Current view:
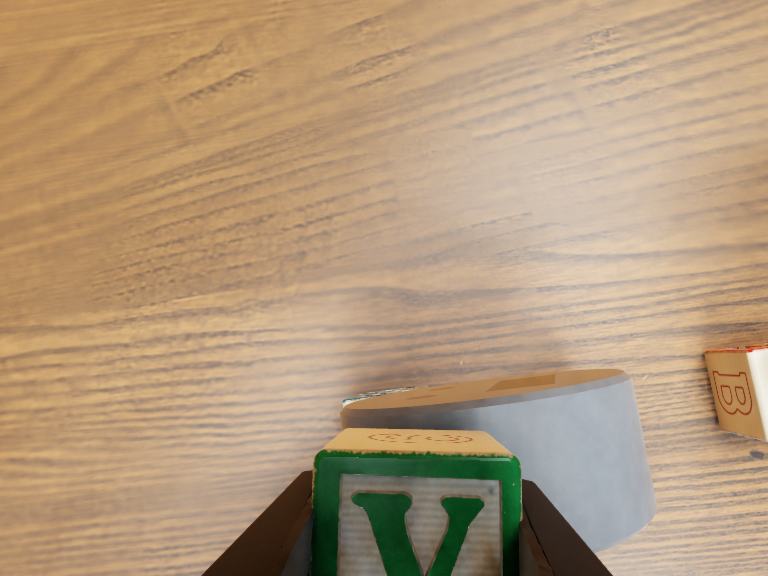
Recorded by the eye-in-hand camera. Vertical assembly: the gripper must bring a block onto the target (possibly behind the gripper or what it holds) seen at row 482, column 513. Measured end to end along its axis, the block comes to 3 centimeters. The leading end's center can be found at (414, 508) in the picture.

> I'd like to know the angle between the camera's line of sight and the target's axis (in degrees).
15.2 degrees
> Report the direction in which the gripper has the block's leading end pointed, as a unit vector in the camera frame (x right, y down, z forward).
[0.05, 0.15, 0.99]
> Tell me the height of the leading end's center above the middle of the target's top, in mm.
3.7 mm
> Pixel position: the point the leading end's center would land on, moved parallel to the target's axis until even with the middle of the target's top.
(414, 502)
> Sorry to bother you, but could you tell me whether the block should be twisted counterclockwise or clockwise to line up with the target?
Counterclockwise
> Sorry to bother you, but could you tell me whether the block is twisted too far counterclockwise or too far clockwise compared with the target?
Clockwise
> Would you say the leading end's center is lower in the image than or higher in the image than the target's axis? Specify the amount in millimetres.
lower, 4.2 mm
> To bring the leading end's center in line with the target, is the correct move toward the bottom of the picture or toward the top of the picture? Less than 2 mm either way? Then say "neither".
up
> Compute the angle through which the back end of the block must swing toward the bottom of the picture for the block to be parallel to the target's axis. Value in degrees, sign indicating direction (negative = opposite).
1.3
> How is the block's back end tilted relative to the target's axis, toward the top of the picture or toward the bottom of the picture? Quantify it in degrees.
up, 1.3 degrees
